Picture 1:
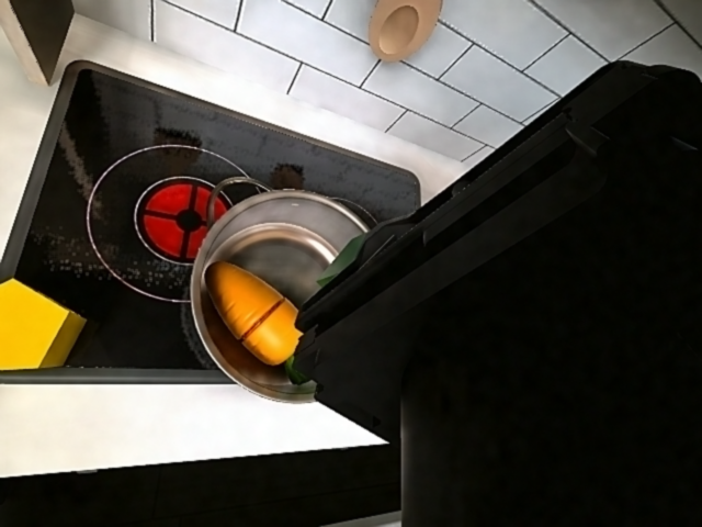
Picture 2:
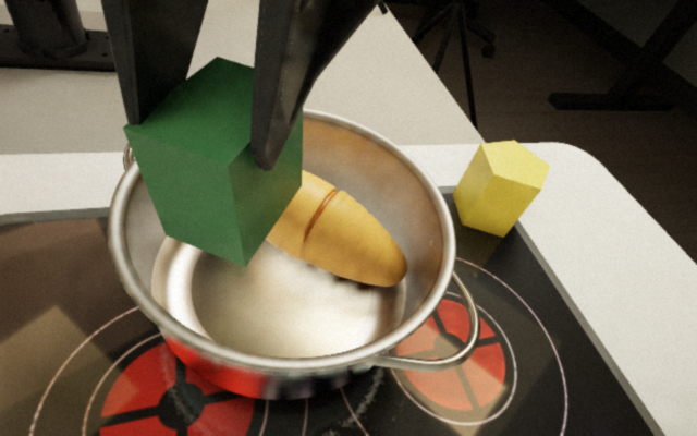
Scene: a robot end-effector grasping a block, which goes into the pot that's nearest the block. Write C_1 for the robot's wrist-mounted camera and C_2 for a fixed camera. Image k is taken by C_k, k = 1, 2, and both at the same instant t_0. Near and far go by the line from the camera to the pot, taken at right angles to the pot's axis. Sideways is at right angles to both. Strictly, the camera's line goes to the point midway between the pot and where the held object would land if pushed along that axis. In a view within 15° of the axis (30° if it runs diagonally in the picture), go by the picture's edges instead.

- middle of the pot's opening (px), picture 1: (308, 288)
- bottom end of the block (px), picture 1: (349, 275)
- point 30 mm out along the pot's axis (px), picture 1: (329, 278)
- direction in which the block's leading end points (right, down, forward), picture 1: [-0.55, 0.20, 0.81]
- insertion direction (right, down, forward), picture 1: [-0.46, 0.23, 0.85]
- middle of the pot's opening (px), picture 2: (297, 202)
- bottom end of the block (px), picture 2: (238, 208)
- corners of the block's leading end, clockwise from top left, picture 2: (233, 161), (301, 185), (245, 267), (165, 235)
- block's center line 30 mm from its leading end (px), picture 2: (226, 132)
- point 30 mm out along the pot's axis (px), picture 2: (306, 137)
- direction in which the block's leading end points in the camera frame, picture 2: [-0.10, 0.65, 0.76]
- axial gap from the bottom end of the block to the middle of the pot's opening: 9.3 mm
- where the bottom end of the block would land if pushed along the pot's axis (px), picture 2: (239, 226)
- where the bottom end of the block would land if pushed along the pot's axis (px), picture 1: (342, 278)

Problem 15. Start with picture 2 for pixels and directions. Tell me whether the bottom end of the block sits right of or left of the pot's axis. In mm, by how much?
left, 19.2 mm

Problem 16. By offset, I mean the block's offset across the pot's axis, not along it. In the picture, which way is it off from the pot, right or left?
left

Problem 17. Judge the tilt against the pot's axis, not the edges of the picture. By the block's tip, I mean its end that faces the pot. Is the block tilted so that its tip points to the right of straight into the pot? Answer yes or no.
yes

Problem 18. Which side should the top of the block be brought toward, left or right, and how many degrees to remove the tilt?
Right, 6°

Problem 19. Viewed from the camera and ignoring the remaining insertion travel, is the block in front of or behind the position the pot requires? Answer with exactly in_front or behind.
in_front

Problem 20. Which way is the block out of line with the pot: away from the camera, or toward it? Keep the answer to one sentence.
It is out of line toward the camera.

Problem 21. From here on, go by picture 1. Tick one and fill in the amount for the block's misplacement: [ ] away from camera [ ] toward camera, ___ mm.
Away from camera, 23.1 mm
